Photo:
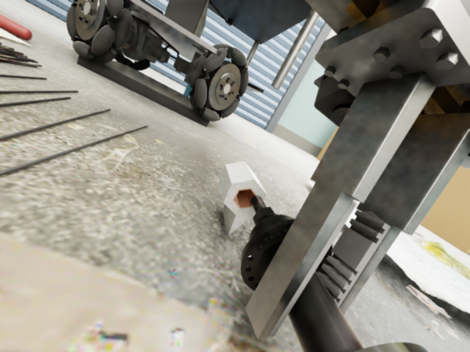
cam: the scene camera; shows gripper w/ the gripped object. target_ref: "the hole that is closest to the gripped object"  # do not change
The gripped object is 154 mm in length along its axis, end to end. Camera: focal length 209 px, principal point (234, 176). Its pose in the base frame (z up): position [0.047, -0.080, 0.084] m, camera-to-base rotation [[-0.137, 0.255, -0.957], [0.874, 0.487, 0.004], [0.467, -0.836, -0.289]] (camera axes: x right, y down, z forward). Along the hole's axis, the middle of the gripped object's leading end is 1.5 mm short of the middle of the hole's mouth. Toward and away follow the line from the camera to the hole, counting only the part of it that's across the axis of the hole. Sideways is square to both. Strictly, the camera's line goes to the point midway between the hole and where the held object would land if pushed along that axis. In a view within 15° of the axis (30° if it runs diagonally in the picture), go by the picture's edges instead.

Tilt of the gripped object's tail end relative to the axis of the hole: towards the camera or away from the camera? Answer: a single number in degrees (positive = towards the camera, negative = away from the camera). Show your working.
If it were straight, the gripped object would be seen about 33° from end-on
It's seen about 34° from end-on
Its tail end leans 34 - 33 = 1° away from the camera, so its leading end points towards the camera
So: -1
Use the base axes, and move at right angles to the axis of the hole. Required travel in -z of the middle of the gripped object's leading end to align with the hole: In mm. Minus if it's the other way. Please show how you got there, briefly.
Move right ≈ -6.3 mm, along [-0.21, 0.60, 0.77]
Move away from the camera ≈ -3.3 mm, along [-0.25, 0.73, -0.64]
z: -6.3 × 0.77 + -3.3 × -0.64 = -2.7 mm
So: 2.7
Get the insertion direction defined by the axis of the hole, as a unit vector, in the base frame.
[-0.95, -0.32, 0.00]
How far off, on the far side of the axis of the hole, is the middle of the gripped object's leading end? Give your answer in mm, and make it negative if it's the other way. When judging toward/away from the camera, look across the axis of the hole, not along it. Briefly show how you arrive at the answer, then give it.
Leading end at (255, 199), hole at (245, 198)
Gap along the axis ≈ 1.5 mm
Pushed straight in, it lands at (255, 198)
Its miss has a component of 4.1 px away from the camera
Scale that way ≈ 1.24 px/mm
Offset = 4.1 / 1.24 = 3.3 mm
So: 3.3
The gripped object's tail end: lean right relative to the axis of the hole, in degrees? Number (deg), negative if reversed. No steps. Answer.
0
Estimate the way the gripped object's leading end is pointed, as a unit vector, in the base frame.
[-0.94, -0.34, 0.00]
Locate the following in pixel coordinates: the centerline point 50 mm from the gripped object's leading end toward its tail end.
(283, 253)
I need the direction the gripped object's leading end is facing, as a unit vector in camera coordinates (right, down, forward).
[-0.17, -0.40, 0.90]
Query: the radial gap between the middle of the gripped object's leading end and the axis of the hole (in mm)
7.1 mm
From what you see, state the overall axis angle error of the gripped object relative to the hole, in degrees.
1°
